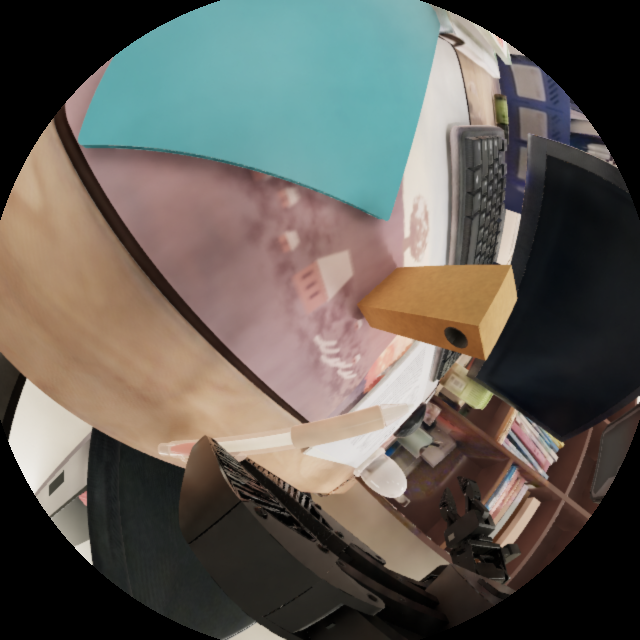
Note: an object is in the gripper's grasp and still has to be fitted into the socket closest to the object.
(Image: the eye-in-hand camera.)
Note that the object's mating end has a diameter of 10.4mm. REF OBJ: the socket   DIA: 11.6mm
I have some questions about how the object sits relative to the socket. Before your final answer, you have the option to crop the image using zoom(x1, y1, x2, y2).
zoom(300, 290, 510, 500)
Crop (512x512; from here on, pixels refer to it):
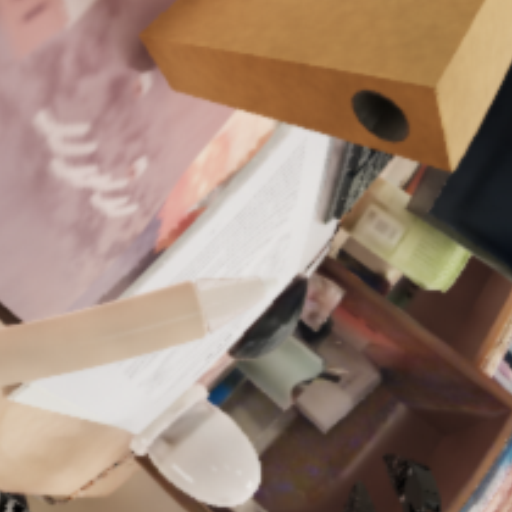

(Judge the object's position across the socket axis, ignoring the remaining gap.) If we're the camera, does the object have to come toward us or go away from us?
toward us

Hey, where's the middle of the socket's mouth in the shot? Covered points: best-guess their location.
[380, 116]

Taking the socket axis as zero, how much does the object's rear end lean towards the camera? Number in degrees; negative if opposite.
-3

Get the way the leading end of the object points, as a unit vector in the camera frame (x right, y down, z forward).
[0.95, -0.30, -0.09]

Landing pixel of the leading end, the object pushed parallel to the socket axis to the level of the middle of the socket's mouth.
[389, 138]

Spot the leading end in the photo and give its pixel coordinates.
[277, 281]

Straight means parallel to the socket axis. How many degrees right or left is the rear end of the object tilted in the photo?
30° left.

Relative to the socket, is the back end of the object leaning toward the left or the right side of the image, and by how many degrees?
Toward the left side, 30 degrees

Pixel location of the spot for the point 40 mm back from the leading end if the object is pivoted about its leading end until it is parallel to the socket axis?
[102, 452]

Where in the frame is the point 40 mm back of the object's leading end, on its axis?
[48, 348]
